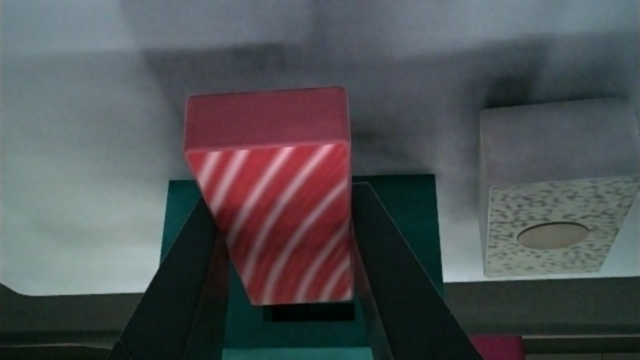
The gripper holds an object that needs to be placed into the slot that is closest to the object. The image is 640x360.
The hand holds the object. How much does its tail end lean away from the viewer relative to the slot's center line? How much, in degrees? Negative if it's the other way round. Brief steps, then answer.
Leading end at (302, 283)
50 mm back along its center line: (282, 192)
If it were straight, that would be at (277, 197)
The difference has a component of 3.7 px away from the viewer
At about 4.93 px/mm, that's 3.7 / 4.93 = 0.8 mm
Its tail end leans asin(0.8 / 50) = 1° that way, so its leading end points toward the viewer
So: 1

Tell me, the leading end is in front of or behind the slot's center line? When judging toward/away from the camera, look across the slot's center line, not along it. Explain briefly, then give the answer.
Leading end at (302, 283), slot at (308, 302)
Gap along the axis ≈ 26.3 mm
Pushed straight in, it lands at (310, 313)
Its miss has a component of 10.9 px toward the viewer
Scale that way ≈ 3.46 px/mm
Offset = 10.9 / 3.46 = 3.2 mm
So: in front

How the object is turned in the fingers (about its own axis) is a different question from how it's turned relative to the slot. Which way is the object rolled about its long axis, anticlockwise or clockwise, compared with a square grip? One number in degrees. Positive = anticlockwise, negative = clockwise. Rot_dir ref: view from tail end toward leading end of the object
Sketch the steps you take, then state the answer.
Across its leading end, its midline runs from (251, 286) to (352, 280)
Square in the fingers, that would run from (251, 287) to (352, 279)
So it's rolled about 1° clockwise
So: -1

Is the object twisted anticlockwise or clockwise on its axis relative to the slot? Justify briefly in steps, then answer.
Across its leading end, its midline runs from (251, 286) to (352, 280)
Matched to the slot, that would run from (251, 284) to (353, 283)
So it's rolled about 3° anticlockwise
So: anticlockwise
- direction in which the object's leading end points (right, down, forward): [0.05, 0.47, 0.88]
